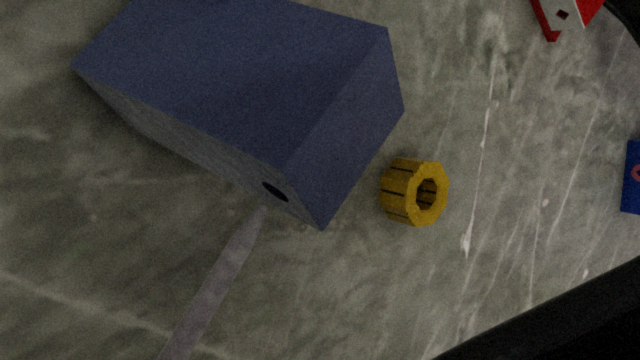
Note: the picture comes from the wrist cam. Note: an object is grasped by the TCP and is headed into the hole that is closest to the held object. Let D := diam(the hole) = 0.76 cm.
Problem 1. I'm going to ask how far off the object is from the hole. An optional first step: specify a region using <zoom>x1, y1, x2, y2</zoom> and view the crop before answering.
<zoom>140, 120, 360, 340</zoom>
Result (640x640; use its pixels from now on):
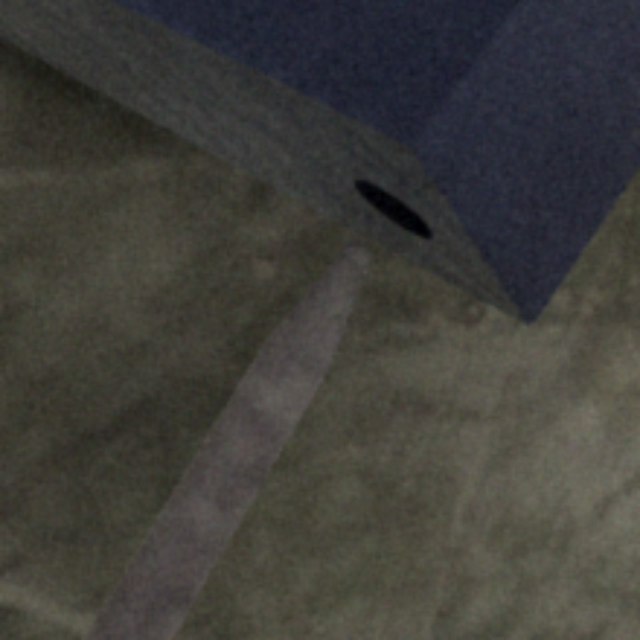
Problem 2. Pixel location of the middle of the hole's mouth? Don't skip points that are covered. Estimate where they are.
[393, 209]
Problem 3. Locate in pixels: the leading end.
[362, 245]
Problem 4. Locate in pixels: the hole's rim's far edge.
[387, 217]
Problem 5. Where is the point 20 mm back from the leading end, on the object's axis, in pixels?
[230, 466]
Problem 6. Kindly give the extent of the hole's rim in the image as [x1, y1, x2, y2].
[354, 179, 432, 238]
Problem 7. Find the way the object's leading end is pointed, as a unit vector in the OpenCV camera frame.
[0.41, -0.75, 0.52]
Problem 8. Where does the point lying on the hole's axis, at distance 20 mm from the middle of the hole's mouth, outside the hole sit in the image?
[240, 418]
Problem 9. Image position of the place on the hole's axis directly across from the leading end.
[363, 251]
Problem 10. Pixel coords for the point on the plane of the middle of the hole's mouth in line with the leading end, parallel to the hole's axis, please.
[393, 203]
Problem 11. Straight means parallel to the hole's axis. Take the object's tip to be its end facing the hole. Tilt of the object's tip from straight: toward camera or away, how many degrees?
Away, 15°
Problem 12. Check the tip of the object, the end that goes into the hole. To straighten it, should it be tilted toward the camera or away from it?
Toward the camera
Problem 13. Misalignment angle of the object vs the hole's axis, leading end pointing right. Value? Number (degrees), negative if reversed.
-5
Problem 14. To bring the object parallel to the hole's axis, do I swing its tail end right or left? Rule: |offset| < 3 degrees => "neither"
Left
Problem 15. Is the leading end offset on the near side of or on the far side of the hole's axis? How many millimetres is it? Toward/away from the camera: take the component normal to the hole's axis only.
1.8 mm to the near side
